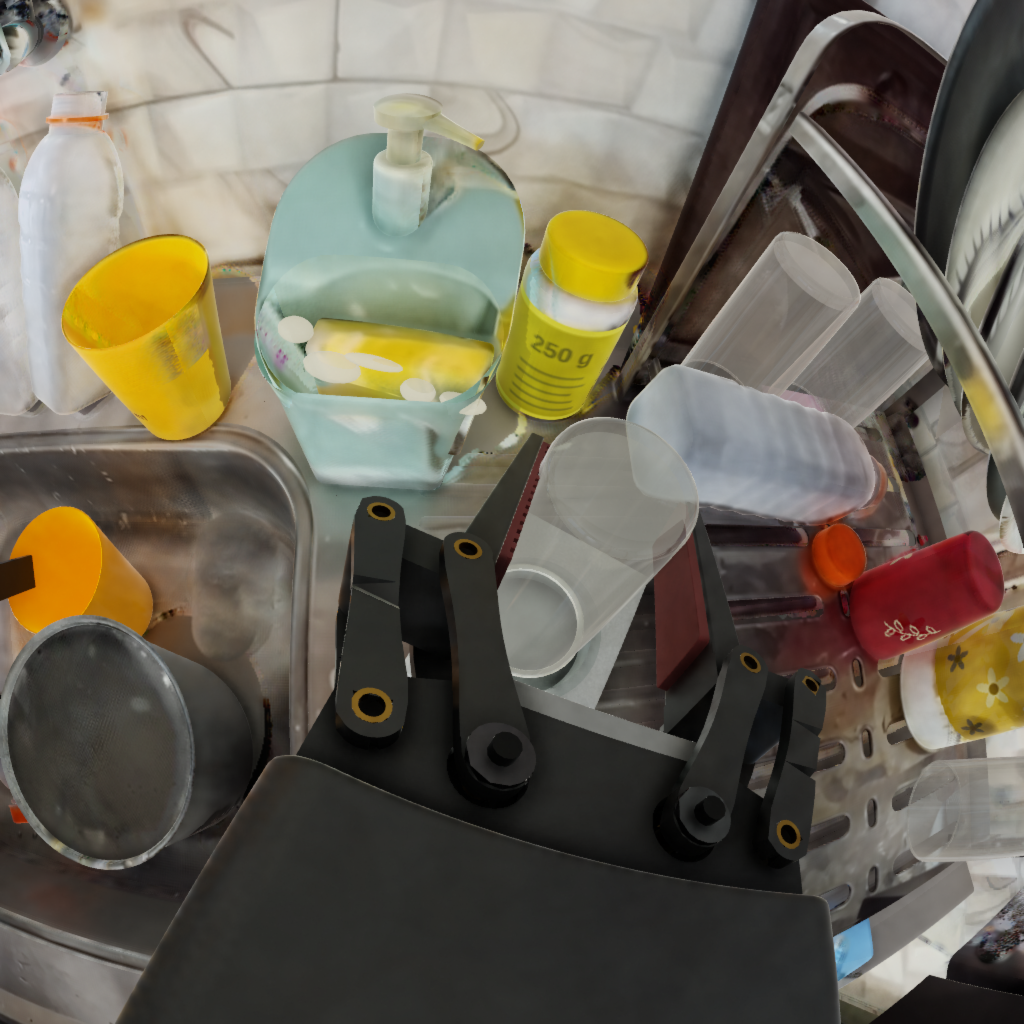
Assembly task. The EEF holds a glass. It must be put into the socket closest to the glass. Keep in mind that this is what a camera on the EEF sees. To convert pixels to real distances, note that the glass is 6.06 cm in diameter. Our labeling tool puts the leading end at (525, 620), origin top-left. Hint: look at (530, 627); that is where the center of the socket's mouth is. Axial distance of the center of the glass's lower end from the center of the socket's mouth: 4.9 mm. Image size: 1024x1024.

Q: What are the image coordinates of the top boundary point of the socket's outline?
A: (529, 567)

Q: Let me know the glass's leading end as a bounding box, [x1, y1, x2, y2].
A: [466, 565, 582, 678]

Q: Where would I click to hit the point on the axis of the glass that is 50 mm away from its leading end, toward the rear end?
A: (554, 582)

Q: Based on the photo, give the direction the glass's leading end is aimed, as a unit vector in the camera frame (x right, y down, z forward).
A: [-0.21, 0.50, 0.84]

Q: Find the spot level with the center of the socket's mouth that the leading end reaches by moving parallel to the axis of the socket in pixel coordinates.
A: (523, 622)

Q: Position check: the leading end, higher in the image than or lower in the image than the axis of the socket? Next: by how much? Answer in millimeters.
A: Higher, 3 mm

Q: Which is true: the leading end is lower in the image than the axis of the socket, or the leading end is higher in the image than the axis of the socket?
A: Higher

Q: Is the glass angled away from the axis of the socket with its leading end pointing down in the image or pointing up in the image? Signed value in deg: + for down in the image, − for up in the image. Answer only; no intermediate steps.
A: 6

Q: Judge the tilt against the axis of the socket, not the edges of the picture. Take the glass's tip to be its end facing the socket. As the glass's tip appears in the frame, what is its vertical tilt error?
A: Tip tilted down

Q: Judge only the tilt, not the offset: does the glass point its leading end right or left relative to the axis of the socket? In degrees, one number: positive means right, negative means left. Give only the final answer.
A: -1

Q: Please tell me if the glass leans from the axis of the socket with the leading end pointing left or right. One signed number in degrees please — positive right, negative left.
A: -1
